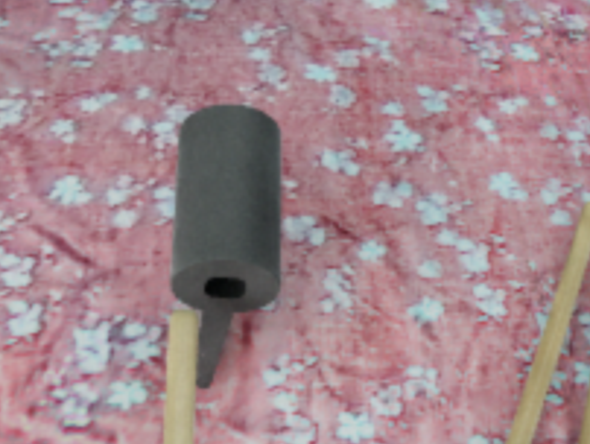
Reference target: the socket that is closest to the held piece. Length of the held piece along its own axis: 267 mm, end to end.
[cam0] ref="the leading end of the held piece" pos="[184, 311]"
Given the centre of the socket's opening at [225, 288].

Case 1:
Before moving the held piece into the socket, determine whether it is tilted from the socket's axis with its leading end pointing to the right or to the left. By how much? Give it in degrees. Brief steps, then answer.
Leading end at [184, 311]
30 mm back along its center line: [178, 427]
If it were straight, that would be at [179, 427]
The difference has a component of 0.3 px to the left
At about 4.39 px/mm, that's 0.3 / 4.39 = 0.1 mm
Its back end leans asin(0.1 / 30) = 0° that way
=> 0°

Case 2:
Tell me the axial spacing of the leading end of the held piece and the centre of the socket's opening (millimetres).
8.4 mm

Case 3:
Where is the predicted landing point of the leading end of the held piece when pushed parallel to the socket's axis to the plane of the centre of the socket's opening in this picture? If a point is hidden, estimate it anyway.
[185, 281]

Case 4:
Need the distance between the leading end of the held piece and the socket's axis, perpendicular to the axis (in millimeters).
9.9 mm
